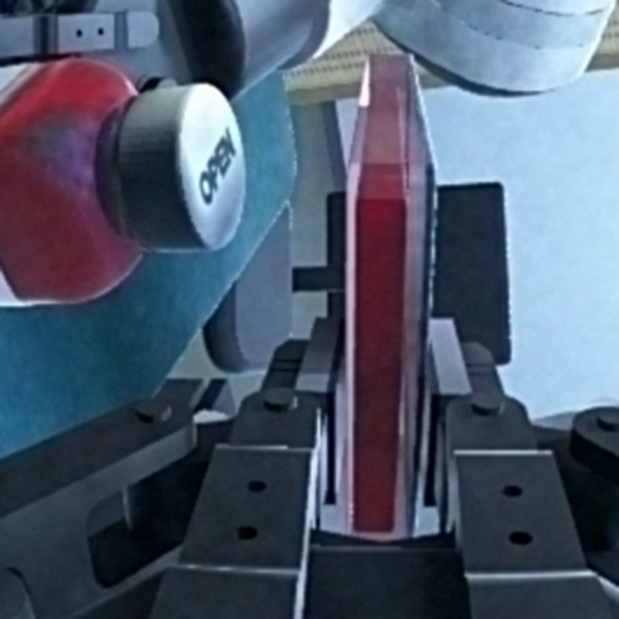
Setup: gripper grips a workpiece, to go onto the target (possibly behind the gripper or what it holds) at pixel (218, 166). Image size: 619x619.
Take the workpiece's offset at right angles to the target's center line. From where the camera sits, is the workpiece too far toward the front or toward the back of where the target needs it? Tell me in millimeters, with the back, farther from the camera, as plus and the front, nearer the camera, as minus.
+4 mm

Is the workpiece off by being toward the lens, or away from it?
Away from the lens, 4 mm.

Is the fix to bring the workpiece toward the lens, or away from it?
Toward the lens, 4 mm.

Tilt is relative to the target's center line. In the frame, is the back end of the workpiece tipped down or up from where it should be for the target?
down

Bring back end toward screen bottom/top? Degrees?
Toward screen top, 4°

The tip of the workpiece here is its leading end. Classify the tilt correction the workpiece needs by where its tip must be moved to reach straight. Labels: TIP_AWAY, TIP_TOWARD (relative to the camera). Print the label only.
TIP_AWAY

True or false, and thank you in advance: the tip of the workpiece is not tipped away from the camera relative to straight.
True

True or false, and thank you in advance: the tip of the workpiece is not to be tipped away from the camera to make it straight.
False

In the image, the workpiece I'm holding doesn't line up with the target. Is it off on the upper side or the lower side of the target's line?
lower

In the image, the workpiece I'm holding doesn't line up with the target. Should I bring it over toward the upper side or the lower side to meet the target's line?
upper
